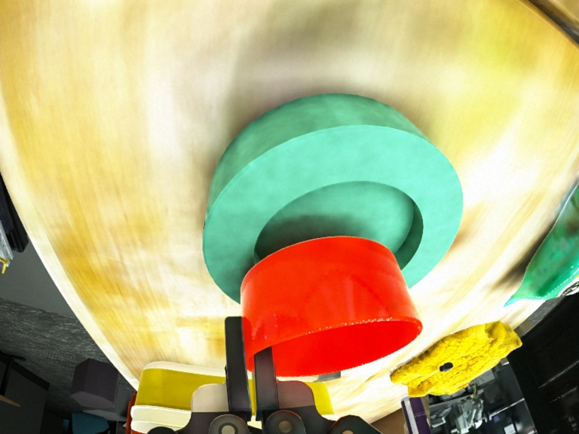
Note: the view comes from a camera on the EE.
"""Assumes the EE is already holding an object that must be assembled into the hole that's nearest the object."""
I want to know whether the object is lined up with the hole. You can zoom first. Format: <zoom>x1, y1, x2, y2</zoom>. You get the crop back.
<zoom>180, 30, 530, 380</zoom>
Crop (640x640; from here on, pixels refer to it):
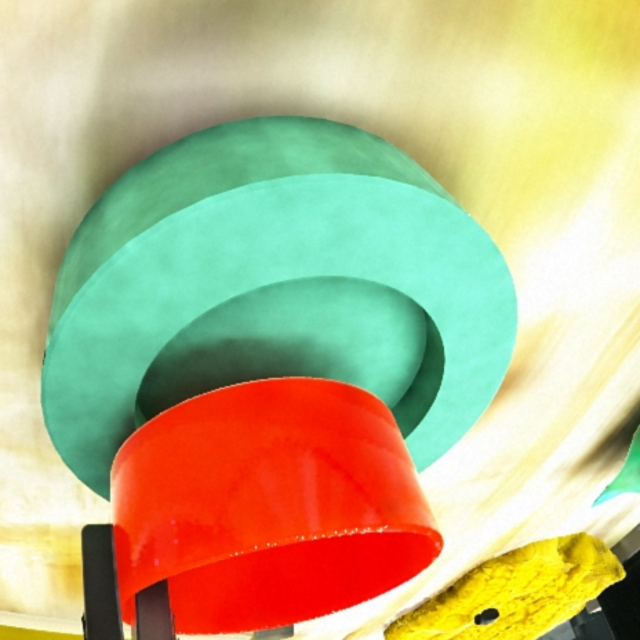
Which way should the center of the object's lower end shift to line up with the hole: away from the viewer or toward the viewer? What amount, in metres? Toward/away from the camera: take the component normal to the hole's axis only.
0.0094 m toward
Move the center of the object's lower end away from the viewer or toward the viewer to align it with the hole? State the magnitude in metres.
0.0094 m toward
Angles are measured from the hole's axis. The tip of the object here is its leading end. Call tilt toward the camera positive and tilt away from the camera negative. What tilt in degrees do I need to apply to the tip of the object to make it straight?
-6.8°
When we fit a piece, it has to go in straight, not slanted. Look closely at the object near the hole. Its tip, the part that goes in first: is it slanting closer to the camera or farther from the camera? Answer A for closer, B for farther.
A
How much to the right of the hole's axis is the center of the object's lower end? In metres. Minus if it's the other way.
-0.0131
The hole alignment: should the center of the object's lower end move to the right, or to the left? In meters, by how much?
0.0131 m right
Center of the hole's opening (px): [297, 409]
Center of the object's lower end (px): [255, 463]
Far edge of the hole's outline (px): [312, 489]
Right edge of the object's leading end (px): [392, 426]
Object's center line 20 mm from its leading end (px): [270, 537]
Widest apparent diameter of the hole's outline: 318 px
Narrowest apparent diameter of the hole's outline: 208 px
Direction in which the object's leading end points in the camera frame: [-0.13, -0.74, 0.66]
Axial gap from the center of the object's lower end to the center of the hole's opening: 0.0055 m
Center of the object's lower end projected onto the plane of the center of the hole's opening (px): [251, 445]
